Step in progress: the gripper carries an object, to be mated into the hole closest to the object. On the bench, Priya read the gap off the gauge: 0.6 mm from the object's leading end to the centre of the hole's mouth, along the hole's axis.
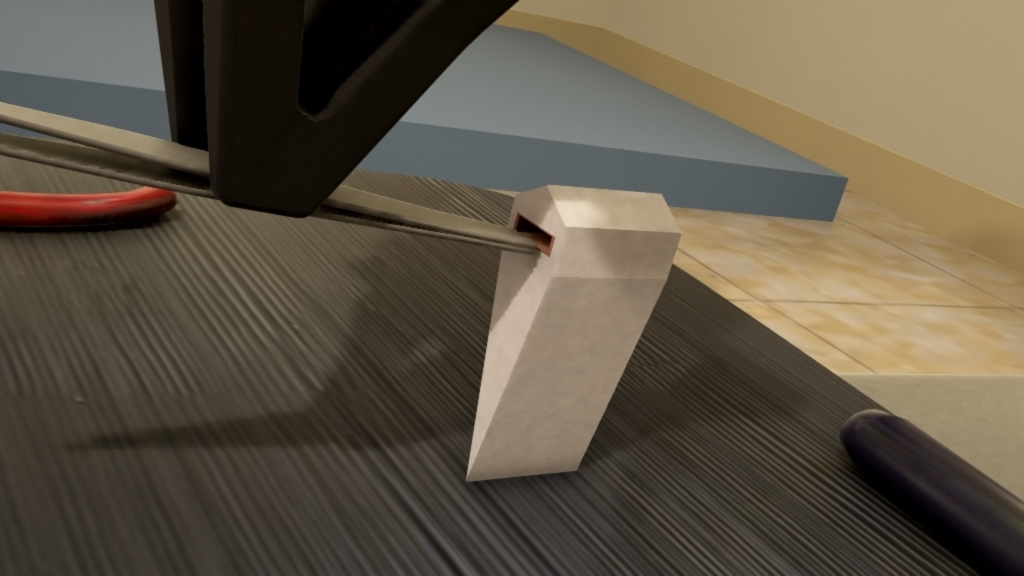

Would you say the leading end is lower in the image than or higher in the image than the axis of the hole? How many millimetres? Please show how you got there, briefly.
Leading end at (527, 243), hole at (533, 234)
Gap along the axis ≈ 0.6 mm
Pushed straight in, it lands at (530, 243)
Its miss has a component of 9.1 px toward the bottom of the picture
Scale that way ≈ 5.87 px/mm
Offset = 9.1 / 5.87 = 1.6 mm
So: lower, 1.6 mm
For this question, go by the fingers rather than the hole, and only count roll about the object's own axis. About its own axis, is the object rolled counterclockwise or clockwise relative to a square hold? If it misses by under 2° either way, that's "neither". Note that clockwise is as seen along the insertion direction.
neither
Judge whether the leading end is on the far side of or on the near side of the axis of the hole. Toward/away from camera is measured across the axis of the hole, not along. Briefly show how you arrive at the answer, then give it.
Leading end at (527, 243), hole at (533, 234)
Gap along the axis ≈ 0.6 mm
Pushed straight in, it lands at (530, 243)
Its miss has a component of 2.3 px to the far side
Scale that way ≈ 3.52 px/mm
Offset = 2.3 / 3.52 = 0.7 mm
So: far side
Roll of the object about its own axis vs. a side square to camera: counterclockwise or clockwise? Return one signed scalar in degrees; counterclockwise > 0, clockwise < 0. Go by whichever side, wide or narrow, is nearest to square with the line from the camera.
-15
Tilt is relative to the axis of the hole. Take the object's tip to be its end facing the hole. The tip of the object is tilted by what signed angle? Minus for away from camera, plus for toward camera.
-8°
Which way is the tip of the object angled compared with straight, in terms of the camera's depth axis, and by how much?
Away from the camera, 8°
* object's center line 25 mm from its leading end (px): (415, 218)
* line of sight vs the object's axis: 46°
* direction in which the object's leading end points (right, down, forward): [0.71, 0.12, 0.69]
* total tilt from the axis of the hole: 11°
